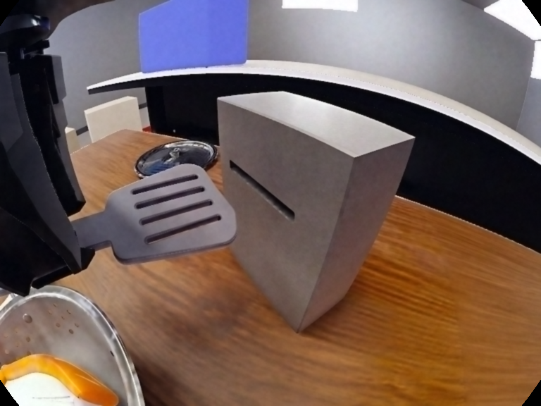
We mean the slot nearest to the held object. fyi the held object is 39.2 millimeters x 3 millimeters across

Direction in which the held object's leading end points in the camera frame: [0.79, -0.26, 0.55]
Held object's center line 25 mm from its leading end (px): (153, 213)
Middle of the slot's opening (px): (256, 186)

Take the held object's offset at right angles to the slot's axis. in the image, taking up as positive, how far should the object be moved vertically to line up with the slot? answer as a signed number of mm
-1.4 mm

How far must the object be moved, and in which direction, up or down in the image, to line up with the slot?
1.4 mm down

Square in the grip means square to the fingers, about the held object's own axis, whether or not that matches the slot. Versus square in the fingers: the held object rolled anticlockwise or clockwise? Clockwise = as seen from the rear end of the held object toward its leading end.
Clockwise
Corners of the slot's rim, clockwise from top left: (229, 159), (295, 213), (293, 224), (230, 168)

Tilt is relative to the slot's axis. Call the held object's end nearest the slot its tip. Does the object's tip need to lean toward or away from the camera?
It needs to lean toward the camera.

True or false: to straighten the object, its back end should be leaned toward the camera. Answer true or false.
false

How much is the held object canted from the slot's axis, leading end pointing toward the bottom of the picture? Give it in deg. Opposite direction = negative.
3.9

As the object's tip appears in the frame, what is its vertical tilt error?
Tip tilted down

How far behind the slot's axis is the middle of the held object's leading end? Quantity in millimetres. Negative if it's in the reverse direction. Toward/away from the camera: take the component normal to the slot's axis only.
5.9
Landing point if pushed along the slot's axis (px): (248, 185)
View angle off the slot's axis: 62.9°

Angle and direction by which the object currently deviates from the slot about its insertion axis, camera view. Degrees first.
13.1° clockwise
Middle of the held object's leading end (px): (222, 194)
